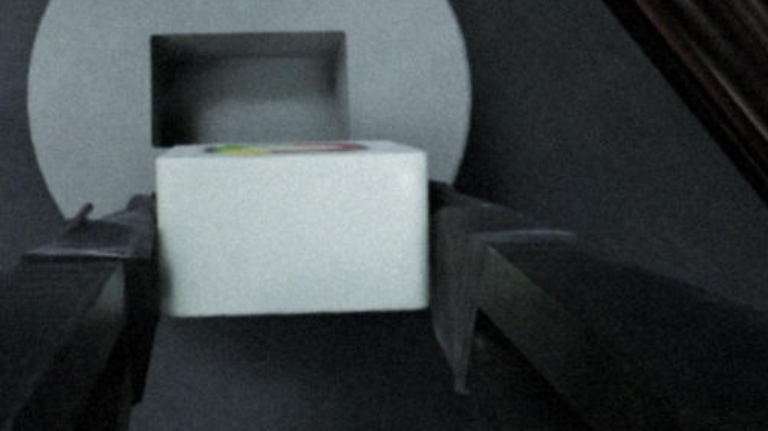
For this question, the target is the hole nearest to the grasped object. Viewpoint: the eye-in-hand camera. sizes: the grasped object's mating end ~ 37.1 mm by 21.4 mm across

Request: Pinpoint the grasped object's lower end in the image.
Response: [283, 202]
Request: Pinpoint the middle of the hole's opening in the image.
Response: [249, 89]
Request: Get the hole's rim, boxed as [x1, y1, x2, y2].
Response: [150, 30, 350, 149]
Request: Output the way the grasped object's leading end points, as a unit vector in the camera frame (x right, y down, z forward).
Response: [-0.01, -0.06, 1.00]
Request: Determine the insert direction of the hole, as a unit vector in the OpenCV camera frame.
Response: [-0.01, 0.13, 0.99]
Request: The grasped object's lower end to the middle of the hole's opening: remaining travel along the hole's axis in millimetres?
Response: Hard to tell from nearly end-on: about 12 to 32 mm. A look from the side would settle it.
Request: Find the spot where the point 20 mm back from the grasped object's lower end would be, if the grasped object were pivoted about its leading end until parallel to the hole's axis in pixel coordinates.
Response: [289, 192]
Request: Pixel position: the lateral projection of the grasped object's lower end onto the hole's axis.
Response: [250, 67]
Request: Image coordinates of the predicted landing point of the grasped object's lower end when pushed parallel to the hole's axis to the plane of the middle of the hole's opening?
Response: [279, 210]
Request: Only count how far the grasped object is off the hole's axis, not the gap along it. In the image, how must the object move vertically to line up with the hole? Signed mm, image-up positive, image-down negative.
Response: +23.6 mm
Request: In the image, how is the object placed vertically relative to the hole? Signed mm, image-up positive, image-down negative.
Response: -23.6 mm
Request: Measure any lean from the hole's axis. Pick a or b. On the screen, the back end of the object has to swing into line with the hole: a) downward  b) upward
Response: b
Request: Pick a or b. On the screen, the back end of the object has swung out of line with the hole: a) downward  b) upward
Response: a
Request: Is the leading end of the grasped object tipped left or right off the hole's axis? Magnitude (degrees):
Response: 0.4° left
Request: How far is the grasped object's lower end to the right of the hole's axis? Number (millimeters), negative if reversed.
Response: 5.6
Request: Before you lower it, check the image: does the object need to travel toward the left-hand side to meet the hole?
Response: Yes
